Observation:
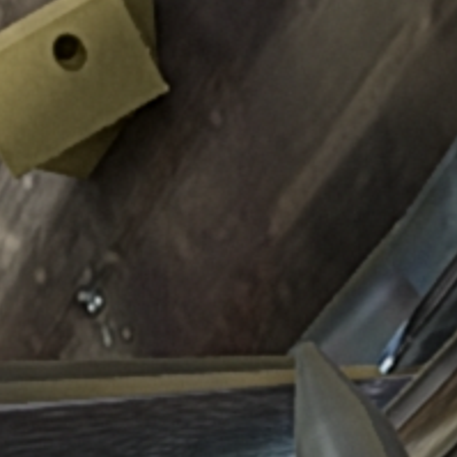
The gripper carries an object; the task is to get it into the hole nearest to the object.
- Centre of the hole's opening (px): [69, 52]
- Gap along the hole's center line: 221 mm
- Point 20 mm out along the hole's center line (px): [82, 68]
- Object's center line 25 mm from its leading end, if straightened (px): [357, 414]
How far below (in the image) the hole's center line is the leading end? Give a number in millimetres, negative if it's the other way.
0
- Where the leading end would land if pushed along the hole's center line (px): [71, 53]
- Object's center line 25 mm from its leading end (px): [335, 421]
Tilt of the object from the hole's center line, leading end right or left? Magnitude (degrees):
Right, 9 degrees
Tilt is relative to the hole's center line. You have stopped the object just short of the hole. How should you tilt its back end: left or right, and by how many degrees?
Right, 9°
